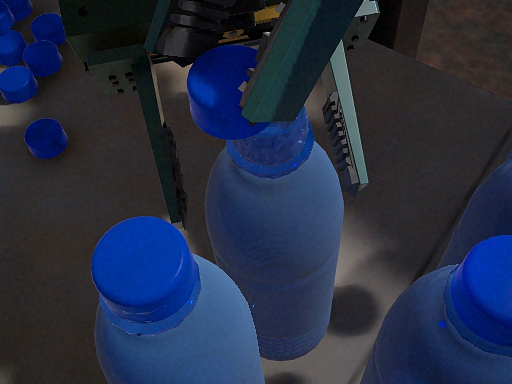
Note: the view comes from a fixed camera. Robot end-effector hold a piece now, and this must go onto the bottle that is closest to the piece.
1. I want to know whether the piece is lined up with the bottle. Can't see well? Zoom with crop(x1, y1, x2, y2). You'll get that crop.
crop(160, 10, 380, 230)
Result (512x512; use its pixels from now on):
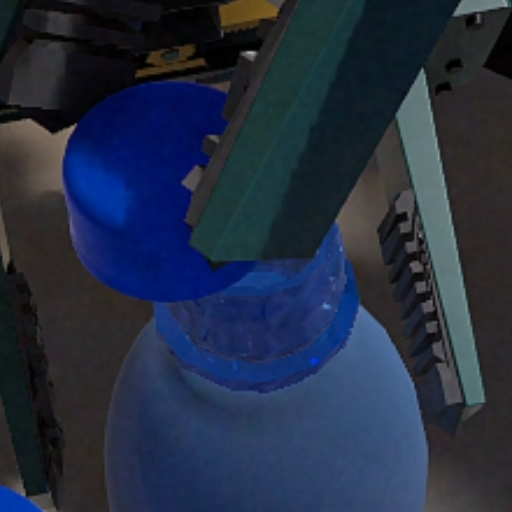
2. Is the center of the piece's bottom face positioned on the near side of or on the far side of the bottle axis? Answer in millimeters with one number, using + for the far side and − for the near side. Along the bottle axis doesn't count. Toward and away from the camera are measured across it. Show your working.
Bottom at (173, 219), bottle at (250, 229)
Gap along the axis ≈ 1.9 mm
Pushed straight on, it lands at (175, 228)
Its miss has a component of 8.1 px to the far side
Scale that way ≈ 5.43 px/mm
Offset = 8.1 / 5.43 = 1.5 mm
So: 1.5
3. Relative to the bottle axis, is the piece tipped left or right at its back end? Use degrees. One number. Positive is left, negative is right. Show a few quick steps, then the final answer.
Bottom at (173, 219)
10 mm back along its center line: (167, 170)
If it were straight, that would be at (167, 170)
The difference has a component of 0.2 px right
At about 7.42 px/mm, that's 0.2 / 7.42 = 0.0 mm
Its back end leans asin(0.0 / 10) = 0° that way
So: 0
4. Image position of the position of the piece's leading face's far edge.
(167, 143)
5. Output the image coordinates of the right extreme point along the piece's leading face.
(277, 209)
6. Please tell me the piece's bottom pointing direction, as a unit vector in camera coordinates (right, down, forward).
[0.06, 0.53, 0.84]
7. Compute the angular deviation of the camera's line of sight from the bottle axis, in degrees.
40°
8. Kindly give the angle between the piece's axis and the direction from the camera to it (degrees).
41°
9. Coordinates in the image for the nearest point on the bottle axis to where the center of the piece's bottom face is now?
(249, 220)
